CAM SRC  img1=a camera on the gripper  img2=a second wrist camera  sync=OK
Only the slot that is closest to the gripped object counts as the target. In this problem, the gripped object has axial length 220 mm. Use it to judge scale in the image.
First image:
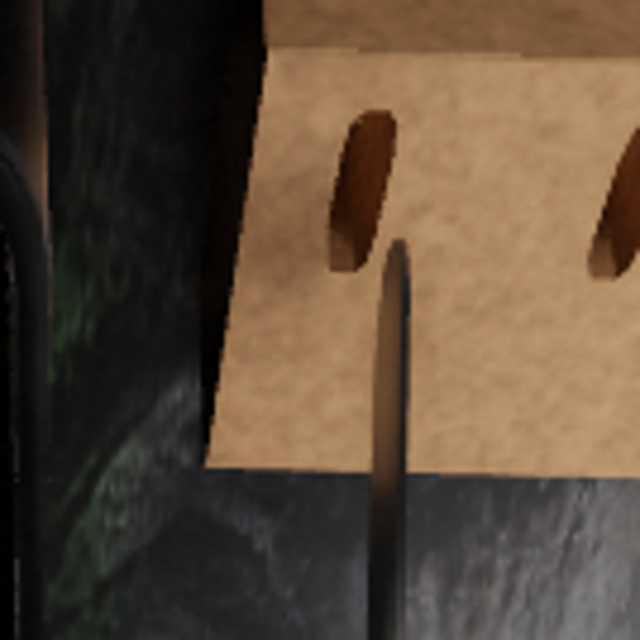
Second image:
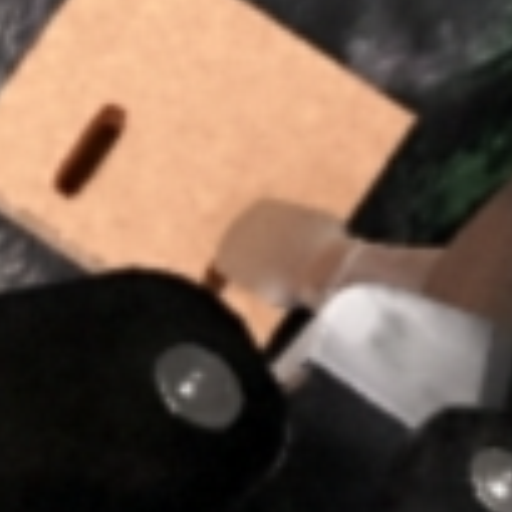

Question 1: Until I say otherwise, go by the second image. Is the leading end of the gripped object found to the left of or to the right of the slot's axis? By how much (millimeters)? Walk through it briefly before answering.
Leading end at [231, 229], slot at [239, 249]
Gap along the axis ≈ 11.0 mm
Pushed straight in, it lands at [225, 234]
Its miss has a component of 13.6 px left
Scale that way ≈ 4.87 px/mm
Offset = 13.6 / 4.87 = 2.8 mm
Final answer: 2.8 mm left
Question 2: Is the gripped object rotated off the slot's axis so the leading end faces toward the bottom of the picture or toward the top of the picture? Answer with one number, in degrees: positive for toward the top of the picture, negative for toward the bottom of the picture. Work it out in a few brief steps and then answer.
Leading end at [231, 229]
50 mm back along its center line: [267, 249]
If it were straight, that would be at [266, 200]
The difference has a component of 48.4 px toward the bottom of the picture
At about 5.93 px/mm, that's 48.4 / 5.93 = 8.2 mm
Its tail end leans asin(8.2 / 50) = 9° that way, so its leading end points toward the top of the picture
Final answer: 9
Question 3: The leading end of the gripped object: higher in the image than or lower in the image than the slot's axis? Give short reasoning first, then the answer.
Leading end at [231, 229], slot at [239, 249]
Gap along the axis ≈ 11.0 mm
Pushed straight in, it lands at [225, 234]
Its miss has a component of 14.6 px toward the top of the picture
Scale that way ≈ 4.83 px/mm
Offset = 14.6 / 4.83 = 3.0 mm
Final answer: higher
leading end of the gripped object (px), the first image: [392, 264]
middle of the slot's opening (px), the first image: [359, 195]
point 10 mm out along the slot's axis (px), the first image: [363, 251]
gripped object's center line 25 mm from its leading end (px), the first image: [390, 384]
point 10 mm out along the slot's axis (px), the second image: [245, 245]
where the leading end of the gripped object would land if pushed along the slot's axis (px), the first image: [387, 203]
